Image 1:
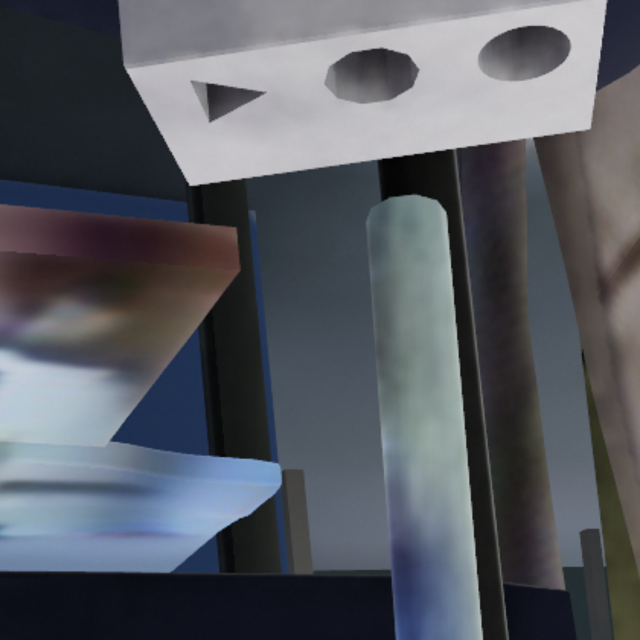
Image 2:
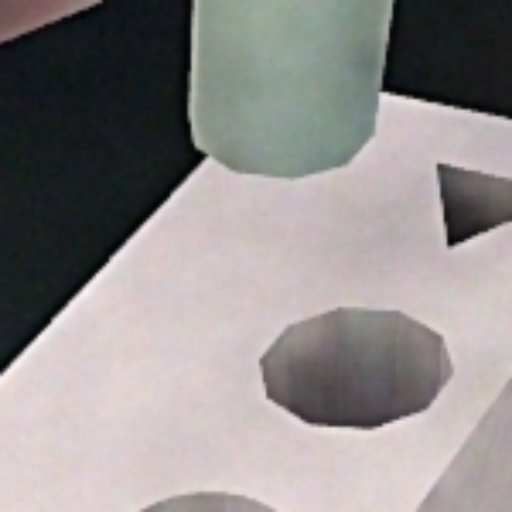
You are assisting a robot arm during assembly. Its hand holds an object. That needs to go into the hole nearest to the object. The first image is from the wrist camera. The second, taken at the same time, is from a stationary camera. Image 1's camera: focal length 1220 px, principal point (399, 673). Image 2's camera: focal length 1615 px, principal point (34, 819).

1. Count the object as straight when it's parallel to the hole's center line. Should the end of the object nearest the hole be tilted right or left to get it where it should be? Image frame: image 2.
right
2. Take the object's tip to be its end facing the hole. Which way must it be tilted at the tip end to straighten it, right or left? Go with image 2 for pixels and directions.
right
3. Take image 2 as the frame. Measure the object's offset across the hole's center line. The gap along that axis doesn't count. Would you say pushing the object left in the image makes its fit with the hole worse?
Yes
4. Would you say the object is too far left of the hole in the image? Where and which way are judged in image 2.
Yes
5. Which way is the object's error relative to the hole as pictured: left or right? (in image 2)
Left
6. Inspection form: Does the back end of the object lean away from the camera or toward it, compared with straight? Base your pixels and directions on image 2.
The back end leans 2° toward the camera.
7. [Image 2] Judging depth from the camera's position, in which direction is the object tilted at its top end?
Toward the camera's position
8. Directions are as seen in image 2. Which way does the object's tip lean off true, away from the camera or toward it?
Away
